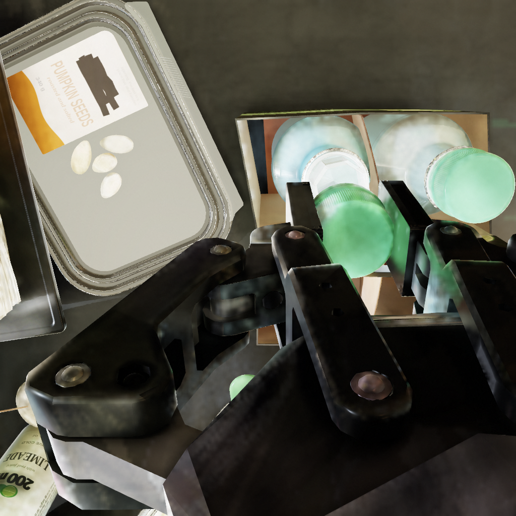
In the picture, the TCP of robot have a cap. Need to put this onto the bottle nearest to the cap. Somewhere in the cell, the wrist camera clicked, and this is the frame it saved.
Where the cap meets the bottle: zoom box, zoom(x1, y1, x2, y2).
zoom(240, 110, 420, 290)
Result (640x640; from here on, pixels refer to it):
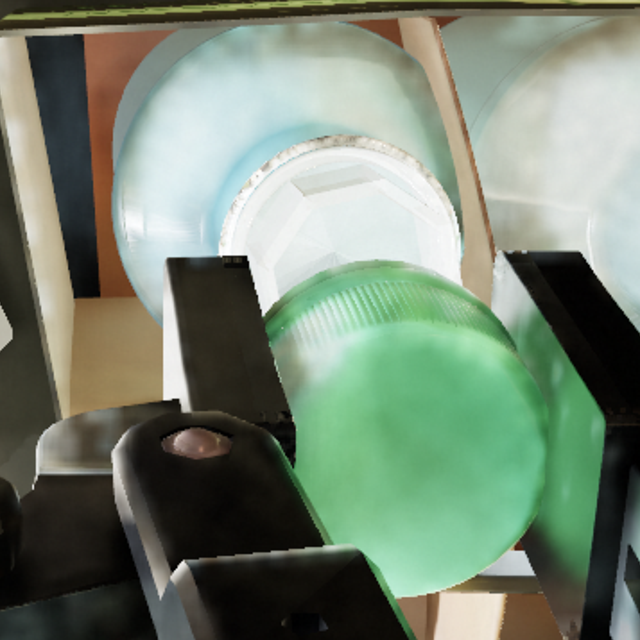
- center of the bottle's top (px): (362, 283)
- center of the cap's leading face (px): (369, 389)
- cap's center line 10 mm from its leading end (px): (387, 429)
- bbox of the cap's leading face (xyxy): [233, 258, 503, 511]
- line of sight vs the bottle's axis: 12°
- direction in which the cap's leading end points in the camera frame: [-0.01, -0.42, 0.91]

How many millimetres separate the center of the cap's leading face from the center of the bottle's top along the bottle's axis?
Can't tell exactly when looking along the axis: probably 3 to 23 mm. A look from the side would help.
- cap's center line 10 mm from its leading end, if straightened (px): (385, 414)
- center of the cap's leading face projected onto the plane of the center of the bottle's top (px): (344, 351)

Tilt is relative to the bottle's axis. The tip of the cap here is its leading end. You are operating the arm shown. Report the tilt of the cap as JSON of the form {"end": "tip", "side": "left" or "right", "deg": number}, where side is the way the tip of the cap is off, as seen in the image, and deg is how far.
{"end": "tip", "side": "left", "deg": 2}

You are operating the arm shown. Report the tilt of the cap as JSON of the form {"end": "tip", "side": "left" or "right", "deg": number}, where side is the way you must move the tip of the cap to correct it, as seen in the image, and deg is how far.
{"end": "tip", "side": "right", "deg": 2}

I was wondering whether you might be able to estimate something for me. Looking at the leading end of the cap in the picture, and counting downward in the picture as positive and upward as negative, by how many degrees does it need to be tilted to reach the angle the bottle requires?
+8°

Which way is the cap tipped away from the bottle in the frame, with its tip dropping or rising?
rising

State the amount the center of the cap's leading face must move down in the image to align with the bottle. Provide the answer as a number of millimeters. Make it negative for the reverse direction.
-7
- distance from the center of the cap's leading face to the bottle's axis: 7 mm
